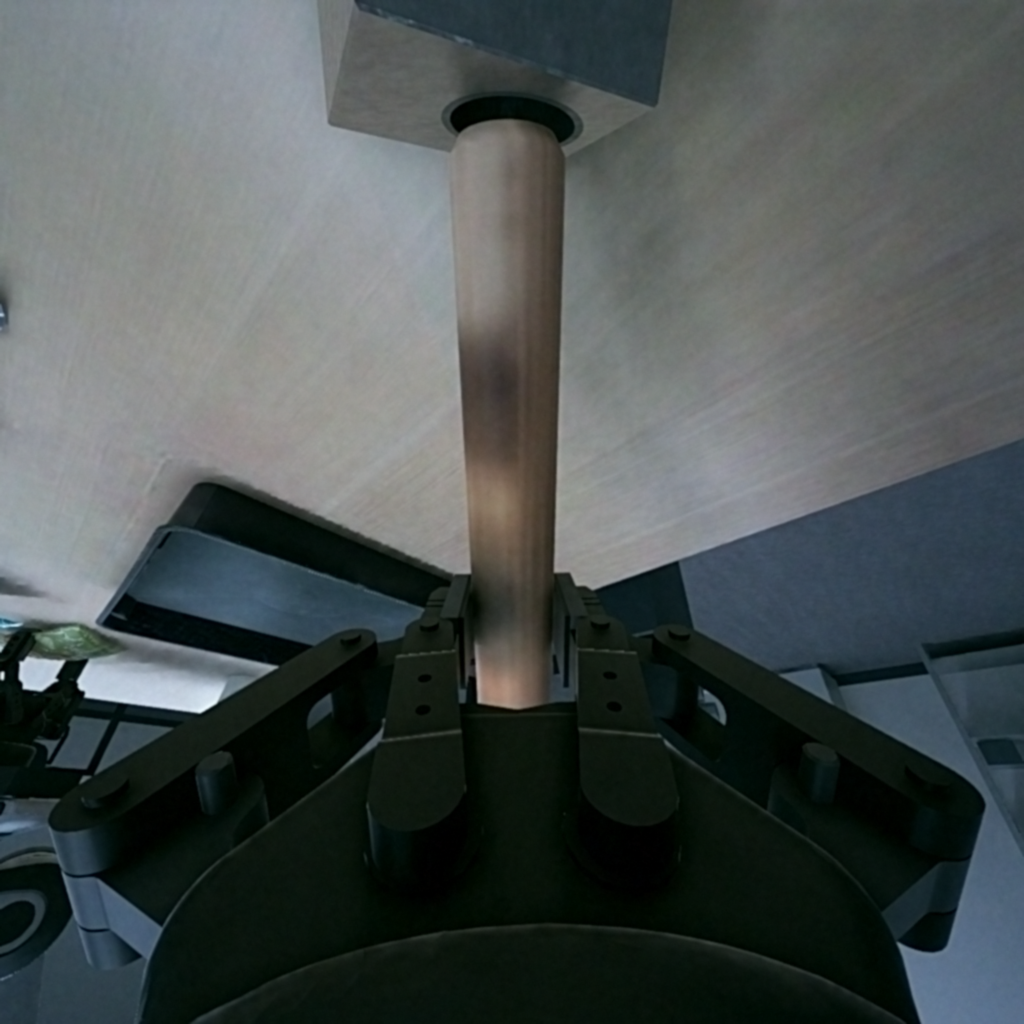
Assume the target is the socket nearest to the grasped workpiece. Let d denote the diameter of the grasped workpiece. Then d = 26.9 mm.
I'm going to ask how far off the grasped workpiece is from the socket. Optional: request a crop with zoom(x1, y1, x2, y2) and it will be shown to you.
zoom(310, 0, 810, 500)
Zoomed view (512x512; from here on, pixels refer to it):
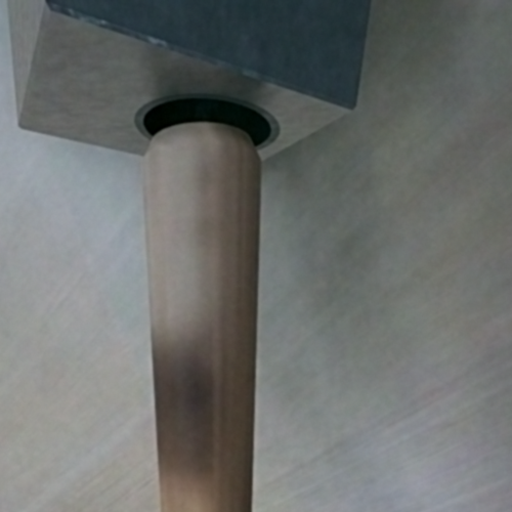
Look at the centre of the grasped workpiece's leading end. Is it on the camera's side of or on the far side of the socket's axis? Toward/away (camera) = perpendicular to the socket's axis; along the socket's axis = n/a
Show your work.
Leading end at (201, 144), socket at (207, 129)
Gap along the axis ≈ 3.6 mm
Pushed straight in, it lands at (202, 123)
Its miss has a component of 5.4 px towards the camera
Scale that way ≈ 1.92 px/mm
Offset = 5.4 / 1.92 = 2.8 mm
Answer: Camera's side
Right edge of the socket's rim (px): (270, 134)
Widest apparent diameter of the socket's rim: 129 px
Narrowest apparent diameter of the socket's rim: 54 px
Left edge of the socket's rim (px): (143, 124)
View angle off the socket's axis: 72°
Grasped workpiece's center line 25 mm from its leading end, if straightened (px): (196, 272)
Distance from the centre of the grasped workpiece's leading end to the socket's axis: 3.1 mm
